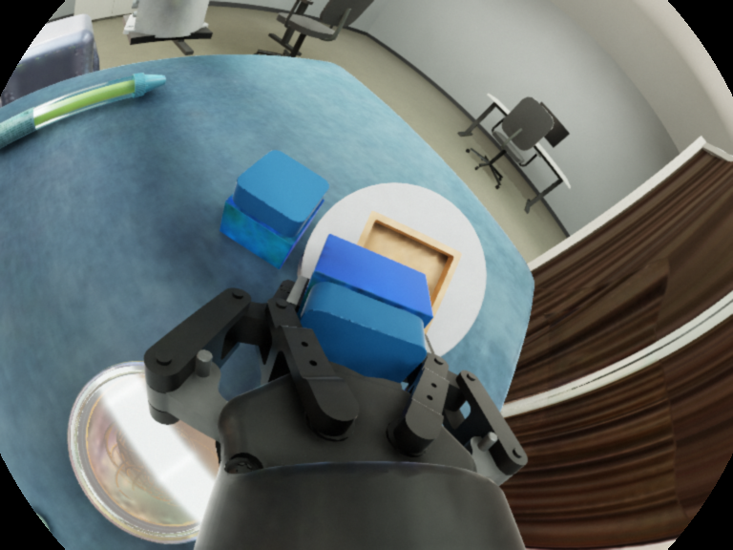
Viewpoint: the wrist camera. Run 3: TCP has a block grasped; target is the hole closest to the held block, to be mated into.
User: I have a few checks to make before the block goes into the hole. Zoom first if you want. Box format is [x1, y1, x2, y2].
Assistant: [230, 190, 580, 540]
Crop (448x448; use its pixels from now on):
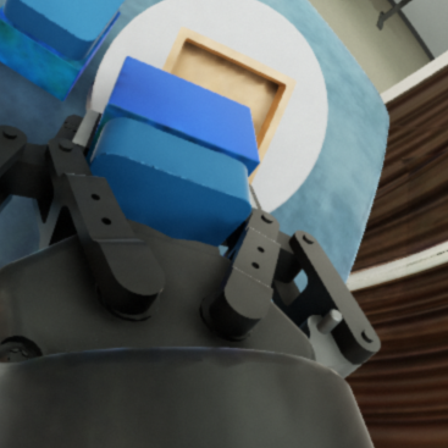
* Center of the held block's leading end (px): (163, 131)
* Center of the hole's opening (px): (215, 113)
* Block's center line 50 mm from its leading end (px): (153, 210)
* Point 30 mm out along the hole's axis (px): (225, 118)

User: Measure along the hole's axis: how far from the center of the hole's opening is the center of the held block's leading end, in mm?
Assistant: Hard to tell from nearly end-on: about 13 to 34 mm. A side view would help.
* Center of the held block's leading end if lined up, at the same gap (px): (221, 116)
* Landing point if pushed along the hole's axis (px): (163, 126)
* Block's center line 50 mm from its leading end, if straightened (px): (165, 149)

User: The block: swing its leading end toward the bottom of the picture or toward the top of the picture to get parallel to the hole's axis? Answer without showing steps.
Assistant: Down

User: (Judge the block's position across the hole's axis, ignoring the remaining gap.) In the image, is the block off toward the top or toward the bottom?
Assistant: Bottom

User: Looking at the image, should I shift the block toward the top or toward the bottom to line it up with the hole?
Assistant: Shift it toward the top of the image.

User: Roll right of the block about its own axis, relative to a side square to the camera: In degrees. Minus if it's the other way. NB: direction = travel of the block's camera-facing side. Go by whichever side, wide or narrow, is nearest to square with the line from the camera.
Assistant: 17

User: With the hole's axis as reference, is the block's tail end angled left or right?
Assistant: Left
